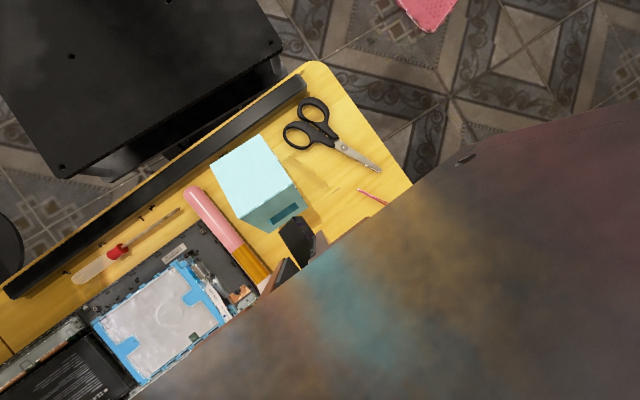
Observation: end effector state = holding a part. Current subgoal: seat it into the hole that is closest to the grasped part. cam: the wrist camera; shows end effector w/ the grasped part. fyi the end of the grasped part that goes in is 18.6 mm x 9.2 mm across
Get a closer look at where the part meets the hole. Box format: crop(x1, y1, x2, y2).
crop(230, 180, 330, 280)
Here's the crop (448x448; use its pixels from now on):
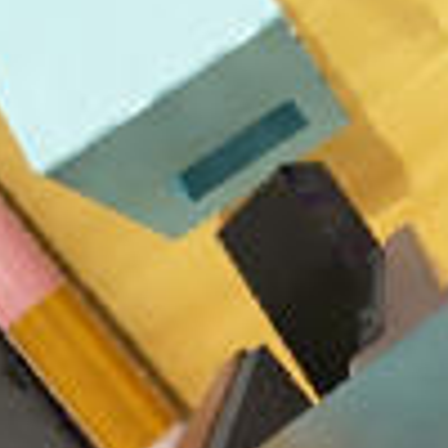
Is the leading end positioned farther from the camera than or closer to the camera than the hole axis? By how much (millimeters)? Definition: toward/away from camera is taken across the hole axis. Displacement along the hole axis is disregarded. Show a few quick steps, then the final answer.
Leading end at (265, 194), hole at (240, 152)
Gap along the axis ≈ 10.5 mm
Pushed straight in, it lands at (231, 140)
Its miss has a component of 14.7 px closer to the camera
Scale that way ≈ 2.42 px/mm
Offset = 14.7 / 2.42 = 6.1 mm
So: 6.1 mm closer
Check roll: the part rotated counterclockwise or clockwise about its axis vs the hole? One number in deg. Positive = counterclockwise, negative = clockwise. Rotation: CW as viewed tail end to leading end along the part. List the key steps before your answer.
Across its leading end, its midline runs from (231, 230) to (300, 157)
Matched to the hole, that would run from (216, 229) to (314, 160)
So it's rolled about 31° counterclockwise
So: 31
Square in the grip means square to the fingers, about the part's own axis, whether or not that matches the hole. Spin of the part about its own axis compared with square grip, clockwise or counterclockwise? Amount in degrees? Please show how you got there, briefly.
Across its leading end, its midline runs from (231, 230) to (300, 157)
Square in the fingers, that would run from (218, 230) to (312, 159)
So it's rolled about 24° counterclockwise
So: 24 deg counterclockwise
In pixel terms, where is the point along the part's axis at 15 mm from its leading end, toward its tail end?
(317, 275)
